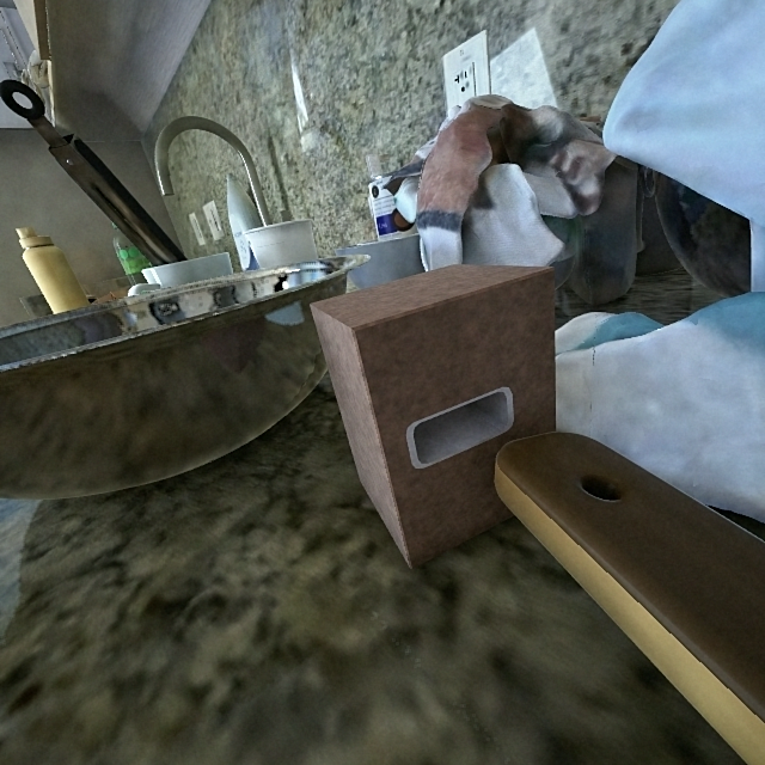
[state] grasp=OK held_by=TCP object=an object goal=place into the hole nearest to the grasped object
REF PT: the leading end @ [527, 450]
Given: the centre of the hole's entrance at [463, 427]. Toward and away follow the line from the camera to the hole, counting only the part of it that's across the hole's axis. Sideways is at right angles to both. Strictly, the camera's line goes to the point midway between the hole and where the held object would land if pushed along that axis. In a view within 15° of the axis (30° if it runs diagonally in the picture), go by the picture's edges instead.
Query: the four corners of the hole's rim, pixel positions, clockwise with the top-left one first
[411, 426], [505, 388], [508, 428], [419, 467]
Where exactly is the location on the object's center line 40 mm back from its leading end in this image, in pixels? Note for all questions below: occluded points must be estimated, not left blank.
[725, 615]
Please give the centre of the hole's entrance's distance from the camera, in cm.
8.7 cm
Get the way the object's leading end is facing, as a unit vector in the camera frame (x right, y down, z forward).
[-0.30, -0.37, 0.88]
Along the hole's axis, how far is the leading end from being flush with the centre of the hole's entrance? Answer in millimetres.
8.9 mm
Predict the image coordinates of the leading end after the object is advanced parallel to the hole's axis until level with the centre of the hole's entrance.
[501, 434]
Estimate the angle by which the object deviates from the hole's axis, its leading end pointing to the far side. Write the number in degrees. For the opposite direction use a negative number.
1
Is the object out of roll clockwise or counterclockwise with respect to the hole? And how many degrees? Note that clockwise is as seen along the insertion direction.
Clockwise, 9°
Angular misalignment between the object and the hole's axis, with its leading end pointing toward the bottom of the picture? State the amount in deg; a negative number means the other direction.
-6
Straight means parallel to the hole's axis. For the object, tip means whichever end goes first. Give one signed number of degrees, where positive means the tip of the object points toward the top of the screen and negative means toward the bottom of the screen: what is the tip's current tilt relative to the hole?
6
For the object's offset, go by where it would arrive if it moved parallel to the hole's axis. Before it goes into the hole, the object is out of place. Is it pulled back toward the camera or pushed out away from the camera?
Pushed out
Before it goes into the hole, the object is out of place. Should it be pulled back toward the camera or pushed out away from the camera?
Pulled back
